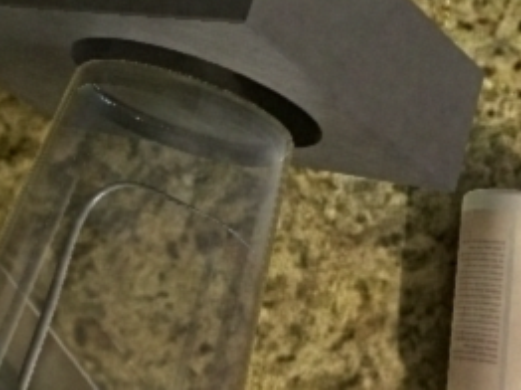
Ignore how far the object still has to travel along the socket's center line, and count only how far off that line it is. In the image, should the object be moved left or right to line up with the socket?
Right
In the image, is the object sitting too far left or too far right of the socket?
Left
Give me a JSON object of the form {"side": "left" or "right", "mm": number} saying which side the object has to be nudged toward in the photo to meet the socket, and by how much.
{"side": "right", "mm": 1.6}
